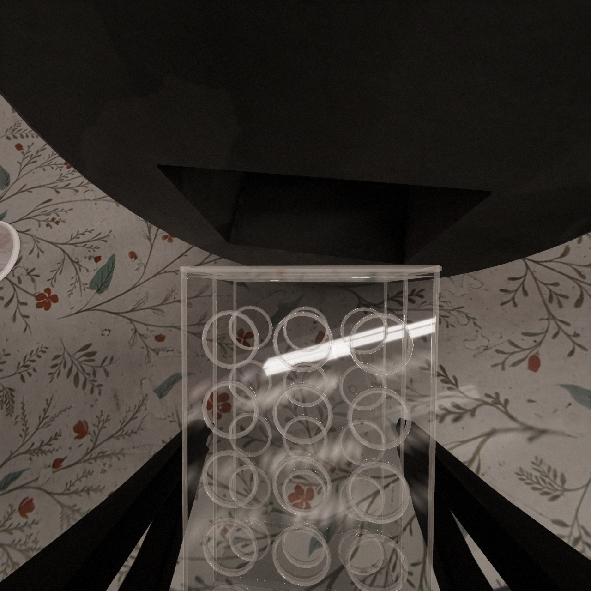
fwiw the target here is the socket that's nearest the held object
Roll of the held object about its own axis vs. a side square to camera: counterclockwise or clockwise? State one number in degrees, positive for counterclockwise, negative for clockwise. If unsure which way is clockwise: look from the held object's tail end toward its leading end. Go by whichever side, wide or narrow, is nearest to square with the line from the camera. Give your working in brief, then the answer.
Across its leading end, its midline runs from [213, 272] to [407, 272]
Square to the camera, that would run from [211, 271] to [405, 272]
So it's rolled about 2° counterclockwise
Answer: +2
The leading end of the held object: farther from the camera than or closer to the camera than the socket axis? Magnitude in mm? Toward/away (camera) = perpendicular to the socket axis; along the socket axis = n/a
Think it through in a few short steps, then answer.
Leading end at [306, 272], socket at [310, 227]
Gap along the axis ≈ 11.5 mm
Pushed straight in, it lands at [310, 244]
Its miss has a component of 16.8 px farther from the camera
Scale that way ≈ 1.22 px/mm
Offset = 16.8 / 1.22 = 13.8 mm
Answer: Farther, 13.8 mm
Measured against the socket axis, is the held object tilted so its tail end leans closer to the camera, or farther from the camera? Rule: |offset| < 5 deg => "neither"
Farther
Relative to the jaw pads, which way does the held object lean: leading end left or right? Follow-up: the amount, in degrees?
0 deg
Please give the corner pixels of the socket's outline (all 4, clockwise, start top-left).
[154, 164], [495, 191], [402, 264], [228, 243]
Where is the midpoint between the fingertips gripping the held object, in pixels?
[302, 428]
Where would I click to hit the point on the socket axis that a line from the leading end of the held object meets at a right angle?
[305, 260]
